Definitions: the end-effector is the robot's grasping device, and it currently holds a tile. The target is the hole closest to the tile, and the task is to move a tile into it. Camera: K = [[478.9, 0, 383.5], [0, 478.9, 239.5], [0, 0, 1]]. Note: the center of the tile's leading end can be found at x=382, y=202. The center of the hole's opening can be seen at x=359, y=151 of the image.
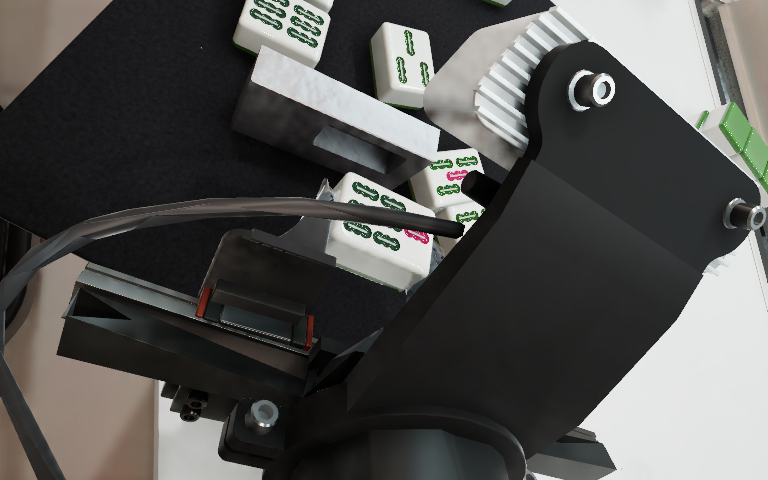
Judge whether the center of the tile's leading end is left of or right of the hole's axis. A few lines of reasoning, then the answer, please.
Leading end at x=382, y=202, hole at x=359, y=151
Gap along the axis ≈ 37.0 mm
Pushed straight in, it lands at x=396, y=130
Its miss has a component of 31.8 px right
Scale that way ≈ 2.05 px/mm
Offset = 31.8 / 2.05 = 15.5 mm
So: right
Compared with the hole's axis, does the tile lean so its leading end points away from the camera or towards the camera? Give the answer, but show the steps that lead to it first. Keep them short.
If it were straight, the tile would be seen about 66° from end-on
It's seen about 54° from end-on
Its tail end leans 66 - 54 = 12° towards the camera, so its leading end points away from the camera
So: away
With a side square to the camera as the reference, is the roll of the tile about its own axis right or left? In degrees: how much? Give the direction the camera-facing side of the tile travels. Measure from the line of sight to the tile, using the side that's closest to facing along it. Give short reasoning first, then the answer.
Across its leading end, its midline runs from x=338, y=181 to x=423, y=221
Square to the camera, that would run from x=333, y=192 to x=431, y=211
So it's rolled about 23° right
So: right, 23°
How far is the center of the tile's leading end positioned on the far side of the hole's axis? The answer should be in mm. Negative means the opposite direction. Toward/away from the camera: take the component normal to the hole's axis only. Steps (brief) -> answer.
Leading end at x=382, y=202, hole at x=359, y=151
Gap along the axis ≈ 37.0 mm
Pushed straight in, it lands at x=396, y=130
Its miss has a component of 27.8 px towards the camera
Scale that way ≈ 1.08 px/mm
Offset = 27.8 / 1.08 = 25.7 mm
So: -25.7
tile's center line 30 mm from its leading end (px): x=371, y=261
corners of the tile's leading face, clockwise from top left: x=349, y=168, x=437, y=210, x=410, y=231, x=327, y=193
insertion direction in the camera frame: [0.17, -0.92, 0.34]
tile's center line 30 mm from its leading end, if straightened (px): x=370, y=266
